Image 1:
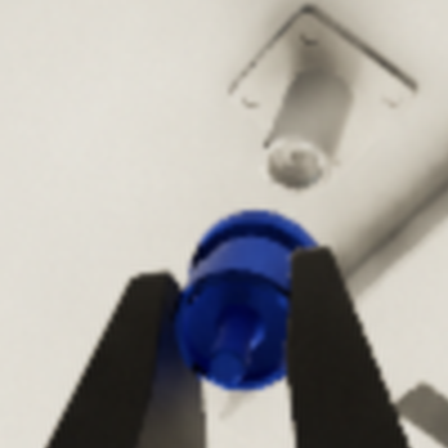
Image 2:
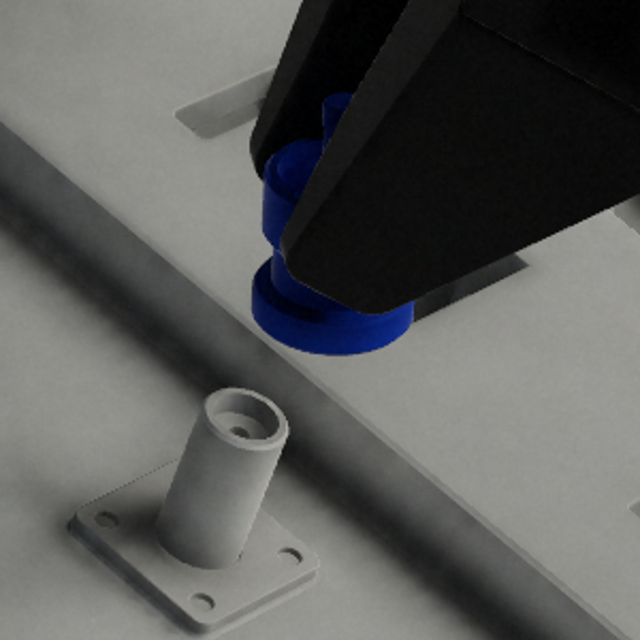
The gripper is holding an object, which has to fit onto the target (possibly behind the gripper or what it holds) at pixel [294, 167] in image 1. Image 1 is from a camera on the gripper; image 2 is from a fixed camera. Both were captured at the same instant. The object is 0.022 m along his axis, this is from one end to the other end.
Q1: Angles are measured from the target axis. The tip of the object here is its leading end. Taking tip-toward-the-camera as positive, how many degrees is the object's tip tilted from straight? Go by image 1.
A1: -16 degrees
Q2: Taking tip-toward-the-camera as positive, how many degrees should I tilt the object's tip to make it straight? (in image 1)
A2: 16 degrees
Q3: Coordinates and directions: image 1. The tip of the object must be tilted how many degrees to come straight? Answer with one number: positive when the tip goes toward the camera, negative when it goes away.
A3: +16°
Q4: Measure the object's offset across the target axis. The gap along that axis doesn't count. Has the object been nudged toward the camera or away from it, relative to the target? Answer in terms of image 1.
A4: Away from it
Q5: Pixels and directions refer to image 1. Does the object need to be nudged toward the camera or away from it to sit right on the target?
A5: Toward it
